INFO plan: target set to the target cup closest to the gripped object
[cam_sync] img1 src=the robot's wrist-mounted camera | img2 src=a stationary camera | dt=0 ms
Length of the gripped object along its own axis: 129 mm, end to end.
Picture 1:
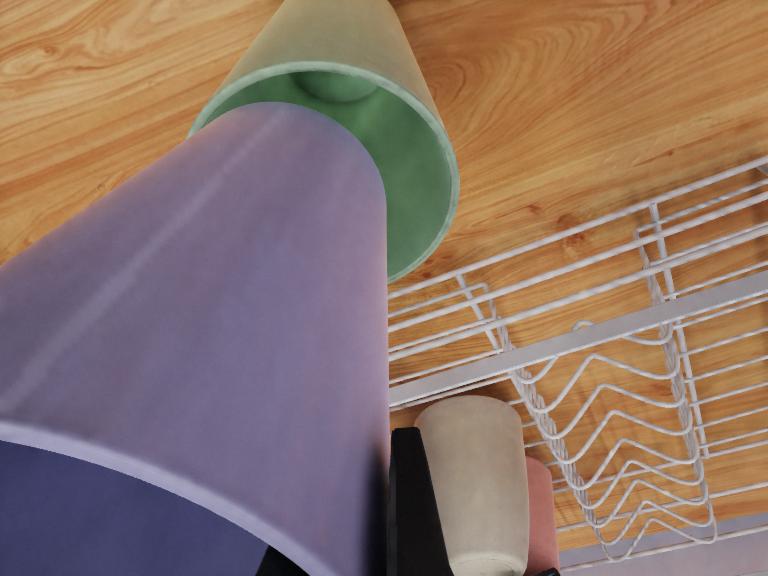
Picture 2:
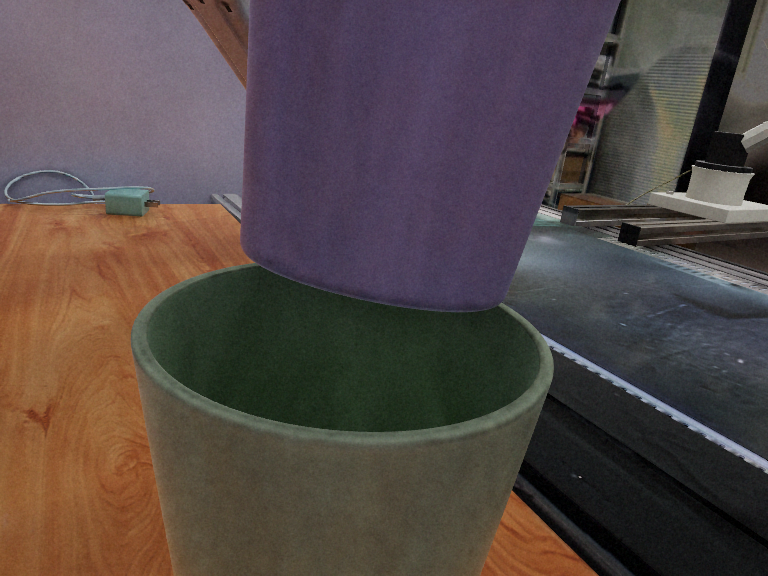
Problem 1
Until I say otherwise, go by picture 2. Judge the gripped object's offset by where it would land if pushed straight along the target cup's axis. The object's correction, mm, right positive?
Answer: -4.2 mm
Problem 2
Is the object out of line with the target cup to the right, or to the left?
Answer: right
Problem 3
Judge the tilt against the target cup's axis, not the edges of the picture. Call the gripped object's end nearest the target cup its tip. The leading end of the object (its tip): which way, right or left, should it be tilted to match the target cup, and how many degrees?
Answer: Right, 6.0°
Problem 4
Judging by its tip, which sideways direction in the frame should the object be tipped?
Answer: Right
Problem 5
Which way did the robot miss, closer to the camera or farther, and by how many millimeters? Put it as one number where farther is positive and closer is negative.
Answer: +10.0 mm
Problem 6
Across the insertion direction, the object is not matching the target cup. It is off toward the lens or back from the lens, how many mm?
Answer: Back from the lens, 10.0 mm.
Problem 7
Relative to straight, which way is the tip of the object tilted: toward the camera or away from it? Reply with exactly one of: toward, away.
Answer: toward
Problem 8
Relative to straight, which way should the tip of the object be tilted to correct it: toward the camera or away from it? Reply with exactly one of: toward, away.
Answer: away
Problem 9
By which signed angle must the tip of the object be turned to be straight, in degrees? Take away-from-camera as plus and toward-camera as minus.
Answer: +7.1°
